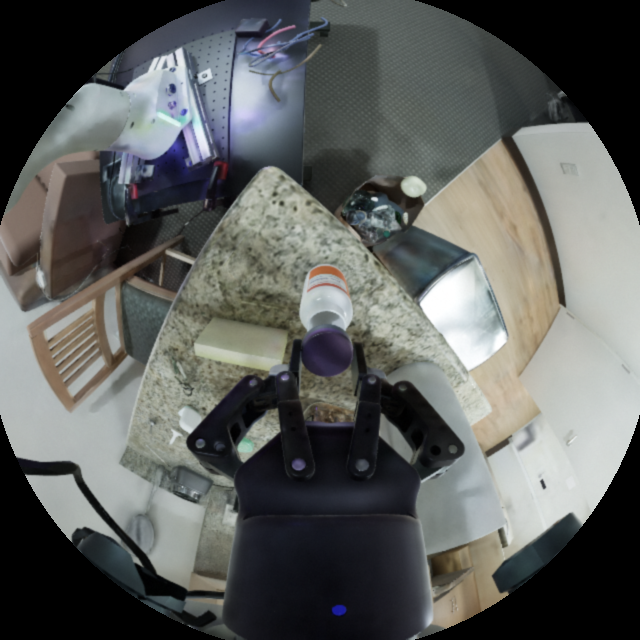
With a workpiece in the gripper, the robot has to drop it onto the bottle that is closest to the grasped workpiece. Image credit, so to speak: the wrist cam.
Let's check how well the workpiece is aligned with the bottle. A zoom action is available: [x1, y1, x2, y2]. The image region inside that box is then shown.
[280, 290, 380, 390]
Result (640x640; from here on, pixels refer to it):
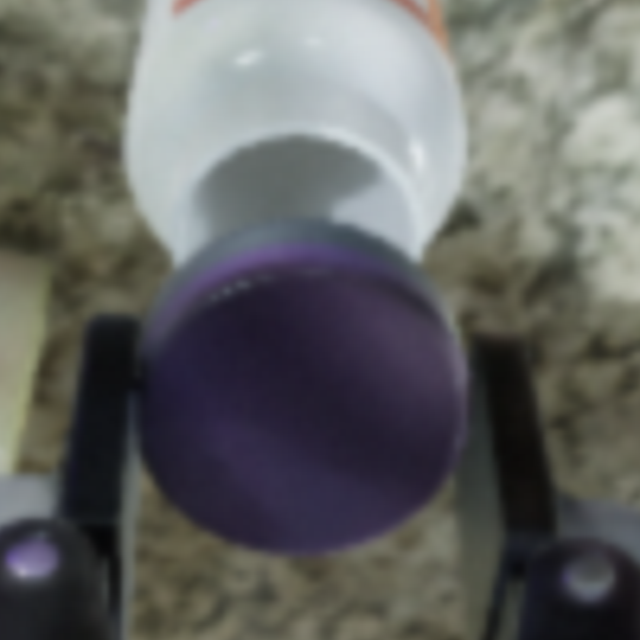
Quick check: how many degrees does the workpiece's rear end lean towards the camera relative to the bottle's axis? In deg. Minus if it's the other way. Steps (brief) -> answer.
Leading end at (298, 365)
10 mm back along its center line: (301, 406)
If it were straight, that would be at (299, 417)
The difference has a component of 10.8 px nearer to the camera
At about 6.6 px/mm, that's 10.8 / 6.6 = 1.6 mm
Its rear end leans asin(1.6 / 10) = 9° that way, so its leading end points further from the camera
Answer: +9
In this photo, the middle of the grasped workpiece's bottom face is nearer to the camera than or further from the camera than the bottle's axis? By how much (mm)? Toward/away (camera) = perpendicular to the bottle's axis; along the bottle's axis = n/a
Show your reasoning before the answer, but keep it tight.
Leading end at (298, 365), bottle at (297, 236)
Gap along the axis ≈ 22.0 mm
Pushed straight on, it lands at (296, 264)
Its miss has a component of 27.8 px further from the camera
Scale that way ≈ 6.25 px/mm
Offset = 27.8 / 6.25 = 4.4 mm
Answer: 4.4 mm further
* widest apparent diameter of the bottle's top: 256 px
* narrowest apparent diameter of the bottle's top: 214 px
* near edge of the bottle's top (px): (294, 122)
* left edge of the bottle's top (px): (168, 239)
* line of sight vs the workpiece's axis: 28°
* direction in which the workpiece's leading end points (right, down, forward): [-0.01, -0.37, 0.93]
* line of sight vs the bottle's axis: 33°
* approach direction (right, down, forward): [0.01, -0.52, 0.86]
